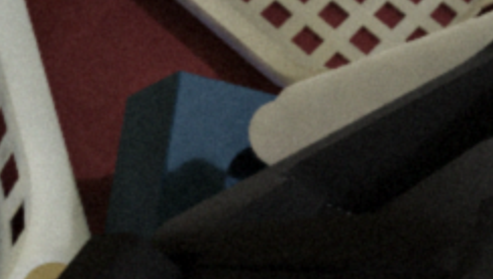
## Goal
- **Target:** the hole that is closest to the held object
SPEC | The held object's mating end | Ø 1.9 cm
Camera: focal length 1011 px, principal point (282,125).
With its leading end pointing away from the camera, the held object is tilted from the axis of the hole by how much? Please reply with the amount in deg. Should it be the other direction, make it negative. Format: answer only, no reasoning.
-1

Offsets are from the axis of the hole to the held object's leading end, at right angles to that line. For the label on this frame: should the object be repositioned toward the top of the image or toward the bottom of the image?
Bottom

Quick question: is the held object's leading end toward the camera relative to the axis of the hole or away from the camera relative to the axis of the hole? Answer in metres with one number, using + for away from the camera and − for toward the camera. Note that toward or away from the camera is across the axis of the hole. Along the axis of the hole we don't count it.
-0.0069

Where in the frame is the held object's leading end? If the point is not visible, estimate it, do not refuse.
(278,134)

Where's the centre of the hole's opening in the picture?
(262,185)

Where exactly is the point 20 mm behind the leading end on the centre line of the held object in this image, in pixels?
(322,122)

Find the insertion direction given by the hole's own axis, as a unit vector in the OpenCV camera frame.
[-0.46, 0.14, 0.88]

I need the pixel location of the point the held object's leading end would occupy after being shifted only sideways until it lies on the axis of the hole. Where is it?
(315,174)

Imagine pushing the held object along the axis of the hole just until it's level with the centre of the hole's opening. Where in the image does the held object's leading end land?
(228,149)

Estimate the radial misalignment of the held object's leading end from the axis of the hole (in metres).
0.0130 m
